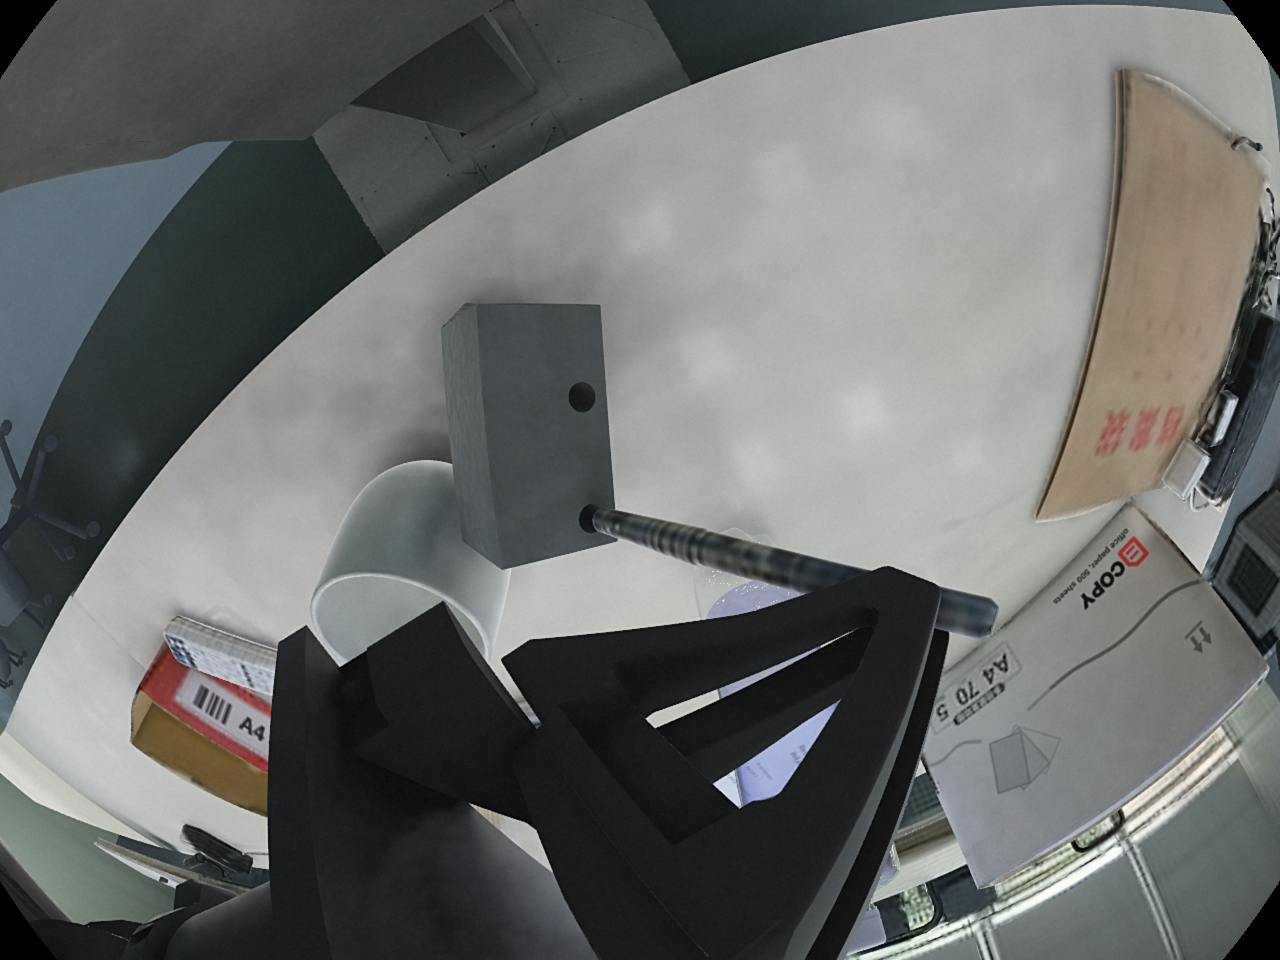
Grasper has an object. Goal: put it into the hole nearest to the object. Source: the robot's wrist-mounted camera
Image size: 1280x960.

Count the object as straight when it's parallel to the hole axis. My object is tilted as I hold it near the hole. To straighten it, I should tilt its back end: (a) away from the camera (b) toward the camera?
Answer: b

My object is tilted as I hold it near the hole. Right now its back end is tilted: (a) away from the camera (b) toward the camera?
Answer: a

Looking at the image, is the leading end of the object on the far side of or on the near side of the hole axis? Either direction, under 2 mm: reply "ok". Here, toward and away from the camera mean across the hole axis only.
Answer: ok
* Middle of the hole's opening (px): [592, 518]
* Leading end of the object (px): [600, 519]
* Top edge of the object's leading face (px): [603, 507]
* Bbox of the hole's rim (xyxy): [578, 503, 604, 533]
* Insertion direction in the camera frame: [-0.58, -0.10, 0.81]
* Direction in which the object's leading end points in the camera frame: [-0.65, -0.11, 0.75]
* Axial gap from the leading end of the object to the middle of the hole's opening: 5.2 mm
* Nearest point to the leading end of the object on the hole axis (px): [599, 520]
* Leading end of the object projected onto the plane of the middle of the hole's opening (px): [592, 516]
